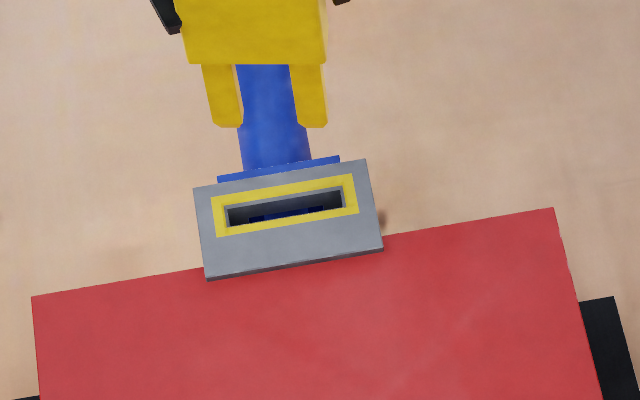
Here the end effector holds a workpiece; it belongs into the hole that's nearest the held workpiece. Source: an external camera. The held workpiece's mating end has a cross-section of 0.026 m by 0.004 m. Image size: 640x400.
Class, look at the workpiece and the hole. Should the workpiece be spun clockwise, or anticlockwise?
anticlockwise
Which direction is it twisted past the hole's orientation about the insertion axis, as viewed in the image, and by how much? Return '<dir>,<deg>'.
clockwise,12
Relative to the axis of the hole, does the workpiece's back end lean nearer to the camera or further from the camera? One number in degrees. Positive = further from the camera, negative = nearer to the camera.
-7
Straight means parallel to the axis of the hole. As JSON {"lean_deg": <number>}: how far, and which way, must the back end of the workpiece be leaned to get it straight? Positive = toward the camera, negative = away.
{"lean_deg": -7}
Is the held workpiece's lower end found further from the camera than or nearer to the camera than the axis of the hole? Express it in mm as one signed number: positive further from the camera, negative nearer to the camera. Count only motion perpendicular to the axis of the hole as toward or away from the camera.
0.3
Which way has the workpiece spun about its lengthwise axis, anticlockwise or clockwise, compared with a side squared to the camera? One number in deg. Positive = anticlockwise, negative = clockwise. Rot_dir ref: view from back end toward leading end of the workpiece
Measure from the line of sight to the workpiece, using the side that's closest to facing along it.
-12
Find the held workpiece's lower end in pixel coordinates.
[272, 125]
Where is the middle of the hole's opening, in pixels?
[284, 205]
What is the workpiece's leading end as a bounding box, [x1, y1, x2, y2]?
[218, 120, 326, 130]
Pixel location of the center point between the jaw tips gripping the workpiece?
[259, 15]
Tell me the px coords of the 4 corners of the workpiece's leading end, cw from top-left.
[218, 120], [326, 120], [326, 130], [218, 129]
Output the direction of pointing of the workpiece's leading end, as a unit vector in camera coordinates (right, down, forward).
[0.07, 0.49, 0.87]
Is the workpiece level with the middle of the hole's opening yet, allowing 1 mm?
no
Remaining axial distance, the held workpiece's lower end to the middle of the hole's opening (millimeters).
30.0 mm
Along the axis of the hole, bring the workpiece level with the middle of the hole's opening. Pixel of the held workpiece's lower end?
[285, 204]
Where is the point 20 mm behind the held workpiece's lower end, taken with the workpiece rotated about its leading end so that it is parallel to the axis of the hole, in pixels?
[262, 68]
